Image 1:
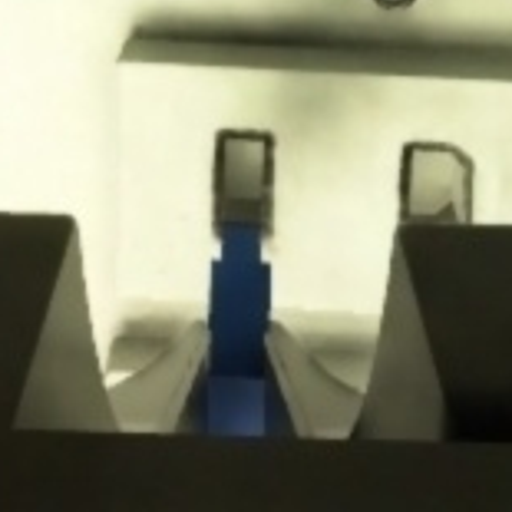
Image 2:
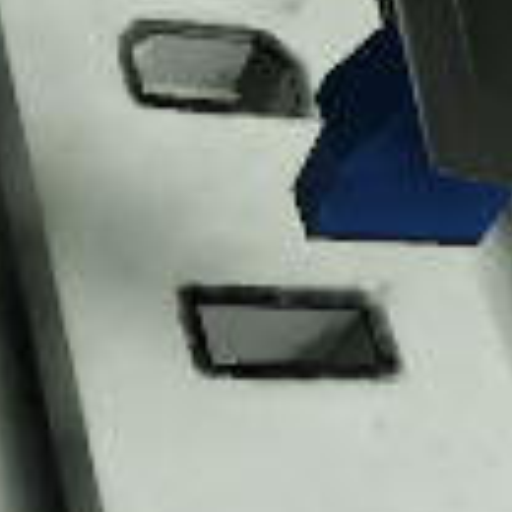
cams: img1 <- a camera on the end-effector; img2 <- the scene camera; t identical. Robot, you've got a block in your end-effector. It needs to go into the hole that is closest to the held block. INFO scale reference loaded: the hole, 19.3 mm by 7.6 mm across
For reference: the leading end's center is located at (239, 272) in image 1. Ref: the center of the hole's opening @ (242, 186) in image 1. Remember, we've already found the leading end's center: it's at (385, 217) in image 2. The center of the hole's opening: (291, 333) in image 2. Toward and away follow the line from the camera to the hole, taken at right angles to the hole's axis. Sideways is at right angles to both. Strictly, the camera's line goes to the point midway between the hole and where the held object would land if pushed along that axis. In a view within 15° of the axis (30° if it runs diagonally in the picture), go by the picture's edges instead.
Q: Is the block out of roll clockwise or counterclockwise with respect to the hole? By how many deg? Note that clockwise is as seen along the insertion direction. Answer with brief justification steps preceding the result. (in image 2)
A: Across its leading end, its midline runs from (298, 212) to (469, 222)
Matched to the hole, that would run from (298, 214) to (469, 221)
So it's rolled about 1° clockwise
Answer: Clockwise, 1°

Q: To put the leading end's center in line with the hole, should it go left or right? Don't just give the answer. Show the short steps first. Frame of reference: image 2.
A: Leading end at (385, 217), hole at (291, 333)
Gap along the axis ≈ 19.0 mm
Pushed straight in, it lands at (312, 334)
Its miss has a component of 18.5 px right
Scale that way ≈ 9.73 px/mm
Offset = 18.5 / 9.73 = 1.9 mm
Answer: Left

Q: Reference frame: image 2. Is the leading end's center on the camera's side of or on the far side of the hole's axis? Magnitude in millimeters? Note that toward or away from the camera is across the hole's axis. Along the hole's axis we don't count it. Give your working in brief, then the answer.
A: Image 2: leading end at (385, 217), hole at (291, 333)
Image 1: leading end at (239, 272), hole at (242, 186)
Let g be the gap along the axis, d the offset away from image 2's camera, and s the offset to the right in image 2
s ≈ 1.9 mm
In image 2 it looks 14.2 mm out along the axis: 0.69 g + 0.73 d - 0.01 s = 14.2
In image 1 it looks 0.0 mm across the axis (right is positive): 0.79 d - 0.62 s = 0.0
Solving: g = 19.0 mm, d = 1.5 mm
Answer: Far side, 1.5 mm

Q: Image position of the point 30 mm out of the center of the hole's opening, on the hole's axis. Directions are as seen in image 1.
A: (237, 310)

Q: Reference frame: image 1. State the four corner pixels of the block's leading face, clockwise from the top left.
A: (222, 221), (260, 223), (255, 323), (218, 321)

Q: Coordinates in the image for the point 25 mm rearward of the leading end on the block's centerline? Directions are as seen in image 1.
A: (236, 400)

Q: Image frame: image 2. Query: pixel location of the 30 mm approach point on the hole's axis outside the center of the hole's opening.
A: (410, 139)

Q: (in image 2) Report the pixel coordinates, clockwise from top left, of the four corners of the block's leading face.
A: (290, 186), (460, 197), (478, 247), (306, 239)

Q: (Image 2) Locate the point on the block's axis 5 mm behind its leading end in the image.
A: (405, 183)

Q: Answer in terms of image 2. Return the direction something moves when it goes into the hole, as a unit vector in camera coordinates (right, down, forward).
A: [-0.37, 0.56, 0.74]

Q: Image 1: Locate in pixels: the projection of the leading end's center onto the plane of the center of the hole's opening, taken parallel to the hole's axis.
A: (242, 198)

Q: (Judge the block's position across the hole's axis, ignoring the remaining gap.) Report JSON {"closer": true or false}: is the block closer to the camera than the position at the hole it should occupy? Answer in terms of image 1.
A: {"closer": false}
